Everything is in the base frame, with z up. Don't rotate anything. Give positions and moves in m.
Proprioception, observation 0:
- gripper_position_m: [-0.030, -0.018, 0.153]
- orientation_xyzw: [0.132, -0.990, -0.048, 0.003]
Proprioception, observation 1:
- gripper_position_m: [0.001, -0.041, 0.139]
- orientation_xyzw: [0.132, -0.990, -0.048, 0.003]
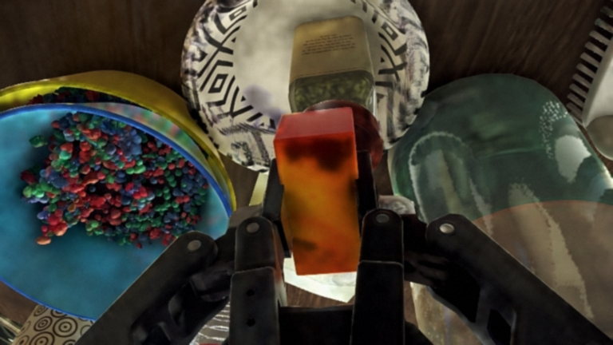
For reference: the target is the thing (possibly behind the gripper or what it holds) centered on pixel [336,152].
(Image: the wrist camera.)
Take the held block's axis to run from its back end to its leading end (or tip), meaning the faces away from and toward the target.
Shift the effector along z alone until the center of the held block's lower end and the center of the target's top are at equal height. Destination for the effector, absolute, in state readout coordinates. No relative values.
[0.001, -0.041, 0.116]
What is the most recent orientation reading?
[0.132, -0.990, -0.048, 0.003]
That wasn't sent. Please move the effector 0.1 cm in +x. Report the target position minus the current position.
[0.001, 0.000, 0.000]
